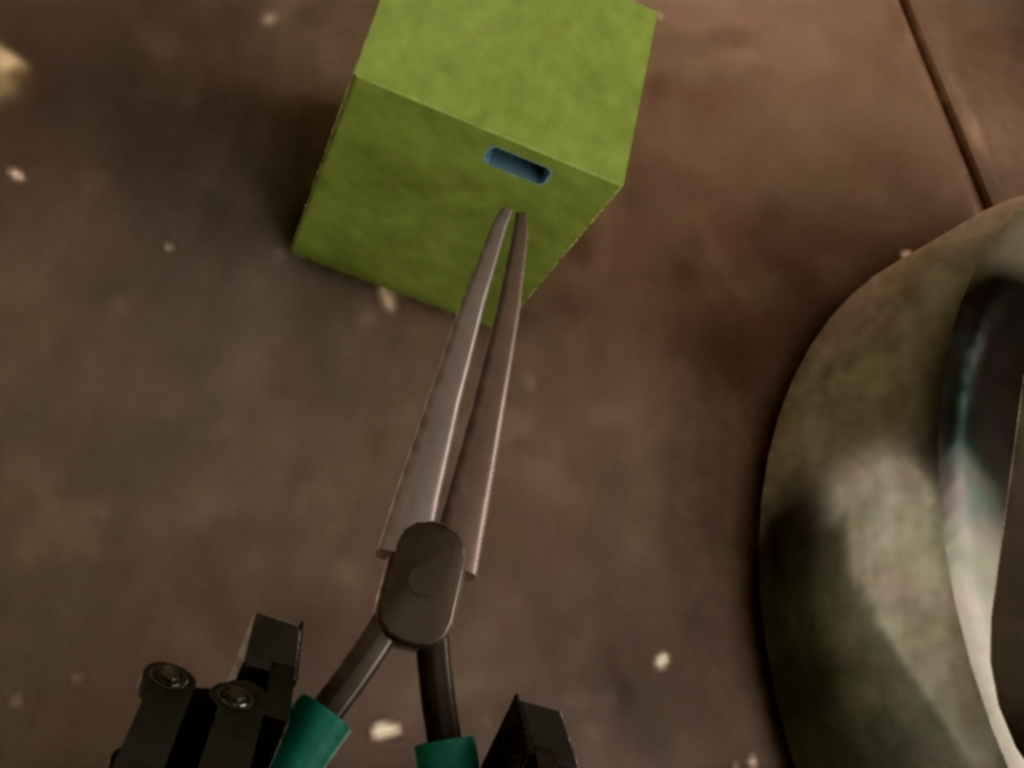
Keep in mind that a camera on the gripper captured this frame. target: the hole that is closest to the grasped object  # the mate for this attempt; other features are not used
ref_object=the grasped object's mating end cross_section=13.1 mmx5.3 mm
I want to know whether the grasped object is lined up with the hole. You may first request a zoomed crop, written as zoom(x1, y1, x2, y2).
zoom(370, 70, 680, 380)
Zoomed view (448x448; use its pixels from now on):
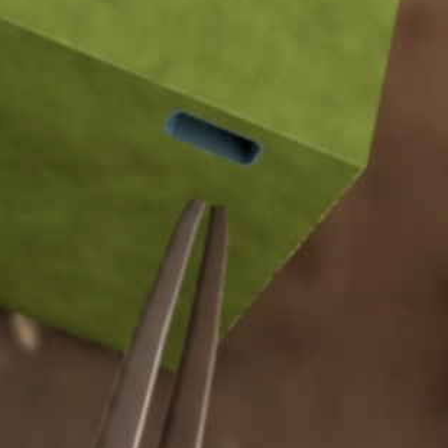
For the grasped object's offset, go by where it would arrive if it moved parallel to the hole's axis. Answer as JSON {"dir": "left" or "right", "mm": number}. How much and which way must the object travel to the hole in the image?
{"dir": "left", "mm": 1.7}
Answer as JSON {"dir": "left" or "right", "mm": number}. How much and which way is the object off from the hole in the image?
{"dir": "right", "mm": 1.7}
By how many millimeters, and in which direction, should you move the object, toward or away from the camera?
7.8 mm toward the camera
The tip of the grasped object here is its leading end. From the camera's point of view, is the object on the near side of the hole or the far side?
The far side.
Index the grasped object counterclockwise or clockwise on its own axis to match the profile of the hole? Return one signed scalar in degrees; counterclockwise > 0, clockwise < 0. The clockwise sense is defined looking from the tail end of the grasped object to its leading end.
-7
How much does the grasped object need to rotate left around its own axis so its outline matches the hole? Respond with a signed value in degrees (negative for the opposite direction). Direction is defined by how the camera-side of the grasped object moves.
-7
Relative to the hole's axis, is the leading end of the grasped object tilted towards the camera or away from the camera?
Towards
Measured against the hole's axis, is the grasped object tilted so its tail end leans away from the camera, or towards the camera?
Away
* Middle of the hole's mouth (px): [213, 138]
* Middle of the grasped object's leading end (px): [208, 204]
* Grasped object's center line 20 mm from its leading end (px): [181, 316]
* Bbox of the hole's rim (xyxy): [163, 109, 263, 166]
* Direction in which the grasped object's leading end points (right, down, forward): [0.20, -0.89, 0.42]
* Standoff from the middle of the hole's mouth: 6.3 mm
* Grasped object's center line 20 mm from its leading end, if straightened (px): [180, 314]
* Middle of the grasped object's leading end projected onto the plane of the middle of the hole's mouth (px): [216, 172]
